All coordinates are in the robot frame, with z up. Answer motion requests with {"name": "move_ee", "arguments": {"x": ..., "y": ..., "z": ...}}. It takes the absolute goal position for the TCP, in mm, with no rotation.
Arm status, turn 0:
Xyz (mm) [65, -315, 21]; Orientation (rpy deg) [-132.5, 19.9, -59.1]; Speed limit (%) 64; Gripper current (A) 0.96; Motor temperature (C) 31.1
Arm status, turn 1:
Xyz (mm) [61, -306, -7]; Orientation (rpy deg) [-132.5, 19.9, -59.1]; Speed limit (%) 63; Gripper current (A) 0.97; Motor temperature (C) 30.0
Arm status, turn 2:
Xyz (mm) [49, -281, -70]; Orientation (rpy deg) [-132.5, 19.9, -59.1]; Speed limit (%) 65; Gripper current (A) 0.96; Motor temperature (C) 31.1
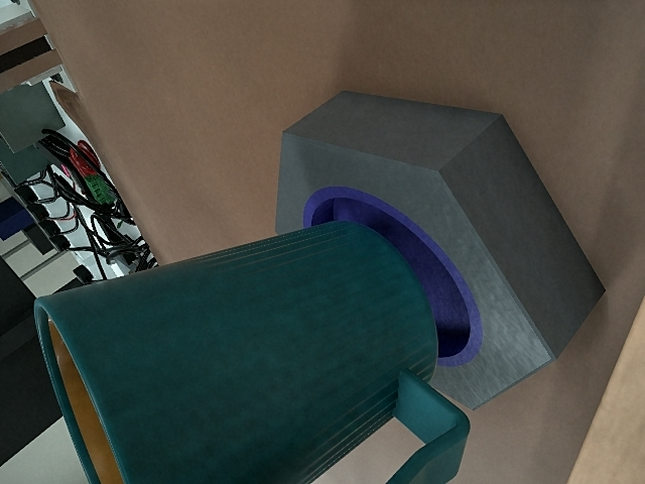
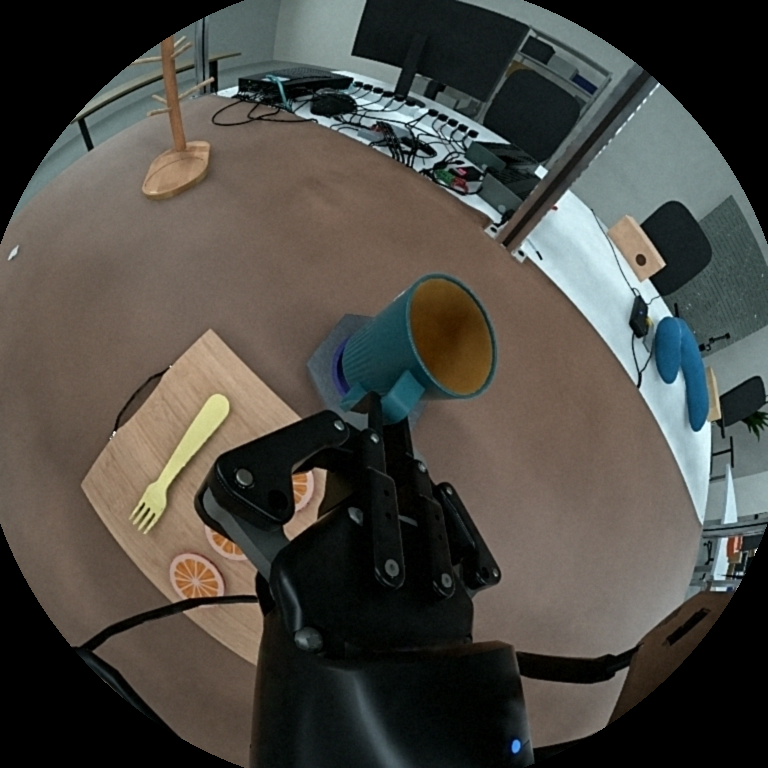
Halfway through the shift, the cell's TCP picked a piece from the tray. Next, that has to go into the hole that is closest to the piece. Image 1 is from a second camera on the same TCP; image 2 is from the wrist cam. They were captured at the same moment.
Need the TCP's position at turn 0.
[65, -315, 21]
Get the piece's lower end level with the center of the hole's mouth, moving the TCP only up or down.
{"name": "move_ee", "arguments": {"x": 49, "y": -281, "z": -84}}
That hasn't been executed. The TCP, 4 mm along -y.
{"name": "move_ee", "arguments": {"x": 49, "y": -285, "z": -70}}
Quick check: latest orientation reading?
[-132.5, 19.9, -59.1]
